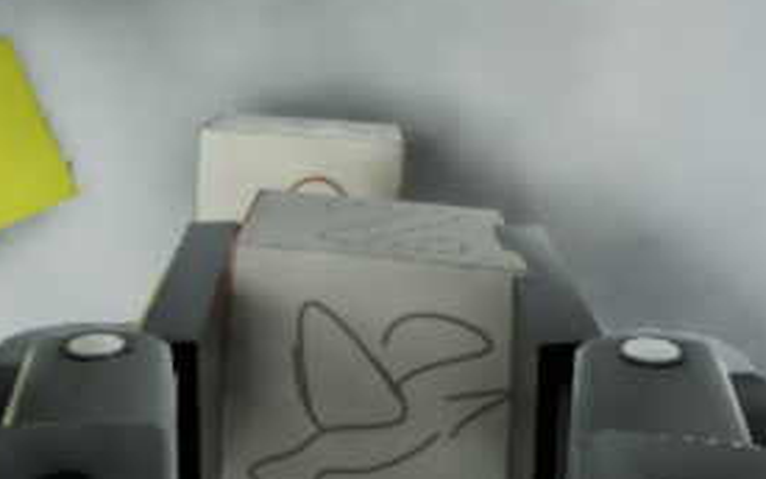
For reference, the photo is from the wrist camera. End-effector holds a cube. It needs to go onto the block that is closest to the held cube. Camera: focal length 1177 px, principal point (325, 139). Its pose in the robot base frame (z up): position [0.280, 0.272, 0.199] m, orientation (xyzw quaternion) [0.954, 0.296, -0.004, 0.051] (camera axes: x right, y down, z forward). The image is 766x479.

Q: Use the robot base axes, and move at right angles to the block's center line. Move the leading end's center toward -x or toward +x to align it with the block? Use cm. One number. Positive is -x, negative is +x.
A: +1.2

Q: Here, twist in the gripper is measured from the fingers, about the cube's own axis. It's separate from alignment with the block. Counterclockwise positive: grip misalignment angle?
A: -5°

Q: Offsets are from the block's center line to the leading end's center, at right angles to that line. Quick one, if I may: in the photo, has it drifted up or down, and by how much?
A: Down, 6 mm

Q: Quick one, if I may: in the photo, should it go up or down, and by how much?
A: Up, 6 mm

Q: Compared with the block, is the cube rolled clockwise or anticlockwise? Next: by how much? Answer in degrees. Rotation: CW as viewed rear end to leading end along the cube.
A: Clockwise, 1 deg

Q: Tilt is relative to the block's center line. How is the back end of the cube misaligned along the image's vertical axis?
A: Tilted down

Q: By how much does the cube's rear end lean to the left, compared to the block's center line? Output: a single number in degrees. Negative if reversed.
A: 0

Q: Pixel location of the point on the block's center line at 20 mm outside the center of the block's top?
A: (286, 263)

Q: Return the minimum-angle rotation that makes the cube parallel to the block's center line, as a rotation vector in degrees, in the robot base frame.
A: [-2, -1, 0]

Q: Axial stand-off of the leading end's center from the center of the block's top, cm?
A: Hard to tell from nearly end-on: about 1.7 to 3.5 cm. A side view would help.

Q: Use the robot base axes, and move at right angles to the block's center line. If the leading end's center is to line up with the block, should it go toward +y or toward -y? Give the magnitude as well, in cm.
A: -y, 0.1 cm

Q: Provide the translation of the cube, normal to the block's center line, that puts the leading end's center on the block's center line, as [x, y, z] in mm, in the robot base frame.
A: [-12.2, -1.4, 0.0]

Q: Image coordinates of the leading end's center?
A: (370, 313)

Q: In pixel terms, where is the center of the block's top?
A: (295, 235)

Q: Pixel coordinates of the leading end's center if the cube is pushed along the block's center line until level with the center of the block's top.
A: (370, 274)

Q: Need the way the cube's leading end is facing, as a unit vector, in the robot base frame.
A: [-0.02, 0.04, -1.00]

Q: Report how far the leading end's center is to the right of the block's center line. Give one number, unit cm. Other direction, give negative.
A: +1.1

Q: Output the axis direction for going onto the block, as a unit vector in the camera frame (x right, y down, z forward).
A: [0.04, -0.10, 0.99]

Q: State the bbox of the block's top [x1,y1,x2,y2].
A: [185, 126, 409, 343]
